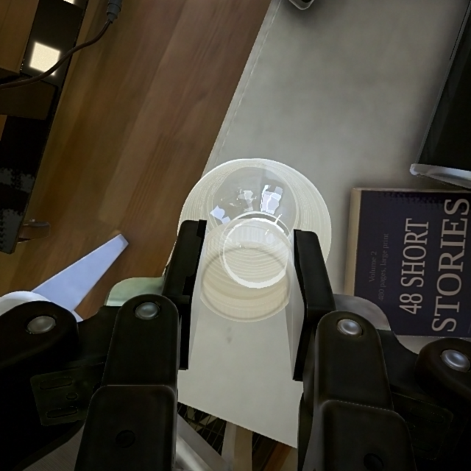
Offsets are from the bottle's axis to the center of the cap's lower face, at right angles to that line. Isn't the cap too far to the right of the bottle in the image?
No
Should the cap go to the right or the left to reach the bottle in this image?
The right
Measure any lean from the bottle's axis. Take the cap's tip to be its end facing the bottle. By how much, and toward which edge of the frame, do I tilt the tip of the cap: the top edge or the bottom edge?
21.5° toward the bottom edge
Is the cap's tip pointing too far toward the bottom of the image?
No
